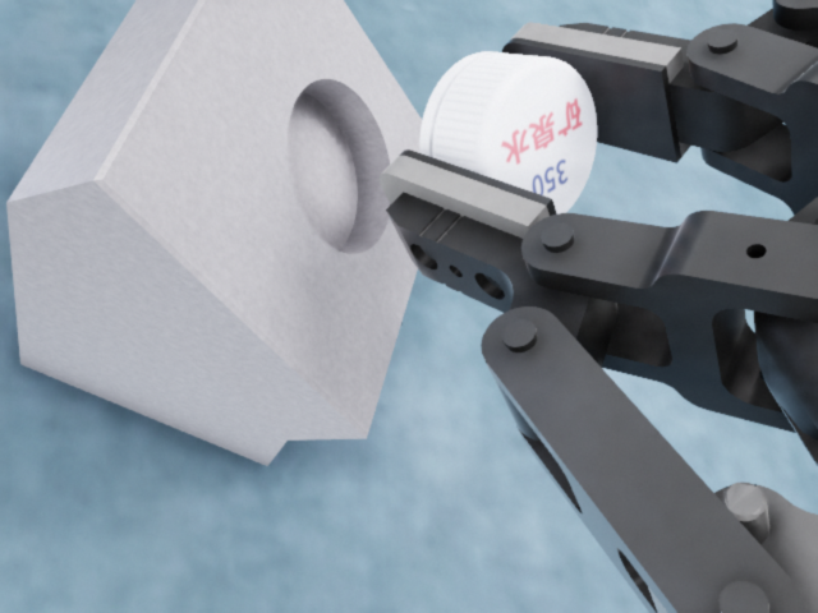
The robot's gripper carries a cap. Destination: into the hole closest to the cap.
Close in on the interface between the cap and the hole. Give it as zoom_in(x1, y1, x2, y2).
zoom_in(180, 0, 570, 390)
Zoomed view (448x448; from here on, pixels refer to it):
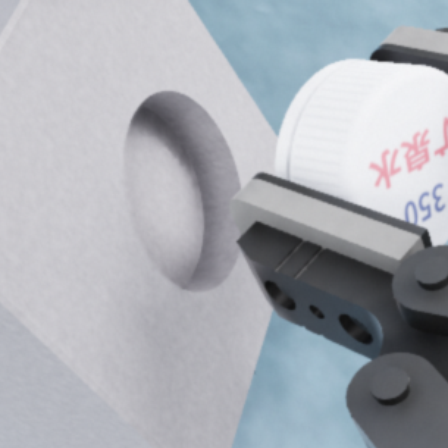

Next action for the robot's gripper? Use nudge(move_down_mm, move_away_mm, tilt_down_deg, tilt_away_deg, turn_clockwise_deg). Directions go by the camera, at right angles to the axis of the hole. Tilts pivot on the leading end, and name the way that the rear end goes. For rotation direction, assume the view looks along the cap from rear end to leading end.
nudge(0.0, 0.3, -15, 21, 0)
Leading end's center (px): (345, 157)
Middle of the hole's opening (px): (188, 192)
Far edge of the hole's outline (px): (239, 180)
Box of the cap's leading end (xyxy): [273, 59, 410, 251]
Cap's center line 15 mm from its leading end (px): (410, 168)
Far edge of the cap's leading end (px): (410, 152)
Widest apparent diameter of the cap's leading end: 193 px
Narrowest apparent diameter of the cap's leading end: 134 px
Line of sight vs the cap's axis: 45.1 deg
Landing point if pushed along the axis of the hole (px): (187, 192)
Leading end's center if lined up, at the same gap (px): (346, 157)
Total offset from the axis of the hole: 0 mm
